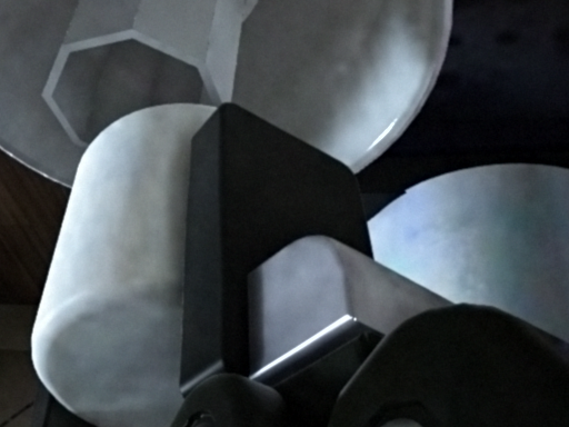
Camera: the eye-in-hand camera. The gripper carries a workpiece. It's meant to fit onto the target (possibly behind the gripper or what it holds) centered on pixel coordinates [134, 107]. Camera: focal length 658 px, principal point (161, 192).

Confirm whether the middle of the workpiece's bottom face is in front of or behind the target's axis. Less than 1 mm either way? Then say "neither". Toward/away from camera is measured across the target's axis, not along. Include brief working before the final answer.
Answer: Leading end at (187, 189), target at (134, 107)
Gap along the axis ≈ 7.5 mm
Pushed straight on, it lands at (194, 154)
Its miss has a component of 33.3 px away from the viewer
Scale that way ≈ 4.36 px/mm
Offset = 33.3 / 4.36 = 7.6 mm
So: Behind

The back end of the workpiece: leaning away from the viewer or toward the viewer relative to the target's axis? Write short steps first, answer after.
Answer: Leading end at (187, 189)
30 mm back along its center line: (170, 353)
If it were straight, that would be at (156, 370)
The difference has a component of 16.6 px toward the viewer
At about 3.38 px/mm, that's 16.6 / 3.38 = 4.9 mm
Its back end leans asin(4.9 / 30) = 9° that way, so its leading end points away from the viewer
So: Toward

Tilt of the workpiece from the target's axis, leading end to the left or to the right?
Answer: Left

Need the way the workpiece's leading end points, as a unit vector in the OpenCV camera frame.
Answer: [0.10, -0.67, 0.74]

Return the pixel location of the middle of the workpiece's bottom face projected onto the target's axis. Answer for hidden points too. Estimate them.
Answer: (125, 142)
